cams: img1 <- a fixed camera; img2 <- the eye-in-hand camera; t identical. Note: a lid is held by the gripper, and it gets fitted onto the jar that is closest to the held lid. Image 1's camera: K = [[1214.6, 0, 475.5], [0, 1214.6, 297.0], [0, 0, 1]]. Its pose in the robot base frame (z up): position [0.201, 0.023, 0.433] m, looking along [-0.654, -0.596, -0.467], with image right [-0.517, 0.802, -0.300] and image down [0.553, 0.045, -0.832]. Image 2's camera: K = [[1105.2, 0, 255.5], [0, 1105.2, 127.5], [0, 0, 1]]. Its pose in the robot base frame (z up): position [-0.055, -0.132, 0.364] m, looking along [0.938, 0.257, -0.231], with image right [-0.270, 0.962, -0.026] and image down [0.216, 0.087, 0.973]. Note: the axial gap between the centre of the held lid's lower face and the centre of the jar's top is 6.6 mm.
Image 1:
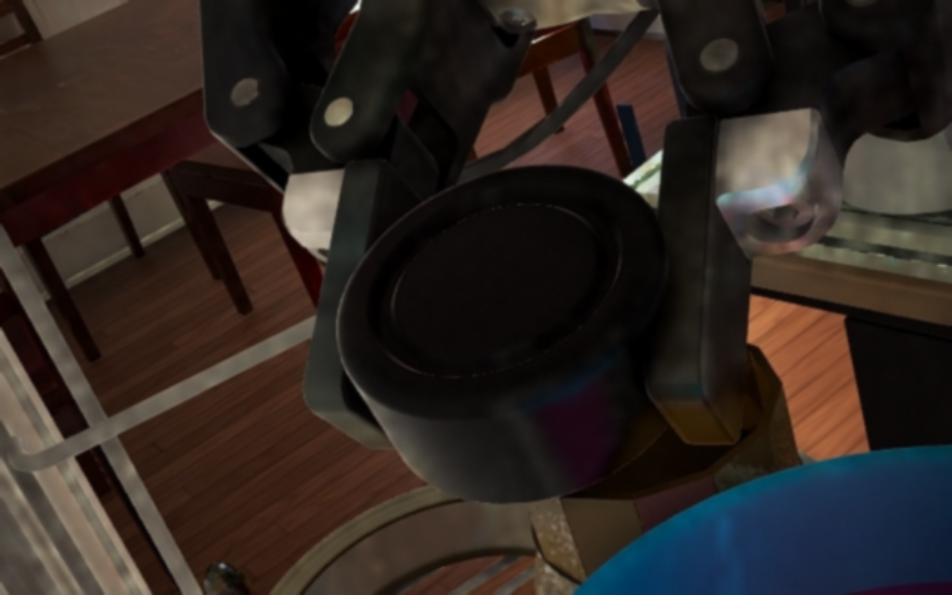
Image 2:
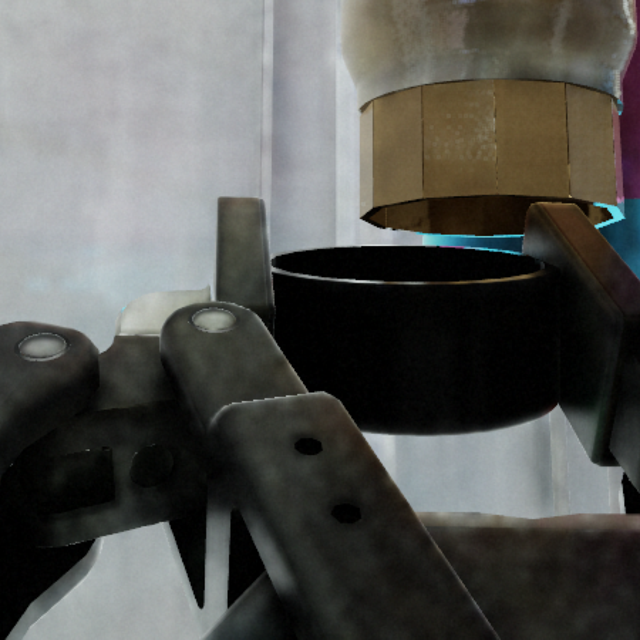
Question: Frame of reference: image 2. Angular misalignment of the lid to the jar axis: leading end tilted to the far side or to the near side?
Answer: Near side
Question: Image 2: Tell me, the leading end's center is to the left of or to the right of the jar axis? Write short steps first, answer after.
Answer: Leading end at (404, 261), jar at (491, 219)
Gap along the axis ≈ 6.6 mm
Pushed straight on, it lands at (404, 216)
Its miss has a component of 86.4 px left
Scale that way ≈ 6.93 px/mm
Offset = 86.4 / 6.93 = 12.5 mm
So: Left
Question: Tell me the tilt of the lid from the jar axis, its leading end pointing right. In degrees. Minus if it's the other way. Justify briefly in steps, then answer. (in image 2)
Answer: Leading end at (404, 261)
10 mm back along its center line: (405, 330)
If it were straight, that would be at (405, 331)
The difference has a component of 0.8 px left
At about 7.01 px/mm, that's 0.8 / 7.01 = 0.1 mm
Its rear end leans asin(0.1 / 10) = 1° that way, so its leading end points right
So: +1
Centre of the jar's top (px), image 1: (639, 406)
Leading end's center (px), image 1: (538, 371)
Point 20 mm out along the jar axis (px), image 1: (601, 280)
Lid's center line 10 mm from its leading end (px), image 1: (515, 322)
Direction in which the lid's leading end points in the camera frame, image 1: [0.33, 0.68, 0.66]
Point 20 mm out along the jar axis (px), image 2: (494, 358)
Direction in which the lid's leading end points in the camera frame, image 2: [-0.01, -1.00, -0.01]
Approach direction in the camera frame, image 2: [0.03, -0.97, 0.23]
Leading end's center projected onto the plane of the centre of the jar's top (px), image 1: (551, 409)
